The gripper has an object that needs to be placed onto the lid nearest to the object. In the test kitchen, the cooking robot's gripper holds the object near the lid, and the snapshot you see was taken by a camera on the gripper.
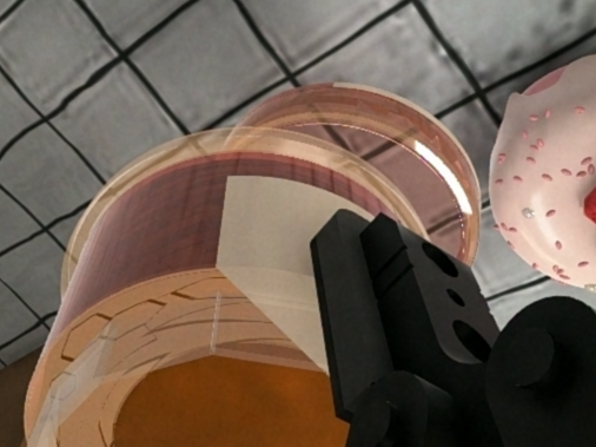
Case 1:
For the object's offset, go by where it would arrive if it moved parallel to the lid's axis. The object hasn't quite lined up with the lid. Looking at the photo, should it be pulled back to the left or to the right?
It should be pulled back to the right.

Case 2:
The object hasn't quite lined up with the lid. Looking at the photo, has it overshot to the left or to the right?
It has overshot to the left.

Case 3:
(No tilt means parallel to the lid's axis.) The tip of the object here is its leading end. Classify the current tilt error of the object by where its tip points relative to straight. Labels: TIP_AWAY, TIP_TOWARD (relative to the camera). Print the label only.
TIP_AWAY

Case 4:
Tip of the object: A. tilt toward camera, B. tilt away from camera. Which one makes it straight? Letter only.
A

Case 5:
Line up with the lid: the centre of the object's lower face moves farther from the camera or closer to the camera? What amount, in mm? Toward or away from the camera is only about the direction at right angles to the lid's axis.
Farther, 4.5 mm

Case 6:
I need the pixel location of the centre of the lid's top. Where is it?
(333, 234)

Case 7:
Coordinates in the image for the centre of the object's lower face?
(251, 290)

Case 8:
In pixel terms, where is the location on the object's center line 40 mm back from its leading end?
(243, 425)

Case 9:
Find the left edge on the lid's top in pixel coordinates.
(204, 189)

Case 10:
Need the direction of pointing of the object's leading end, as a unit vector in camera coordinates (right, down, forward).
[0.04, -0.45, 0.89]

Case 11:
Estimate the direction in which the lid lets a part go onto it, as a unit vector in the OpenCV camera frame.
[0.27, -0.52, 0.81]

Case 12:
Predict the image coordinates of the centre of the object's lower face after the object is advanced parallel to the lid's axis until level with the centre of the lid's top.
(285, 203)

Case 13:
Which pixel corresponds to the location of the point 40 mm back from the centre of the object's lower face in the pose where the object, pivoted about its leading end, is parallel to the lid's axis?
(194, 434)
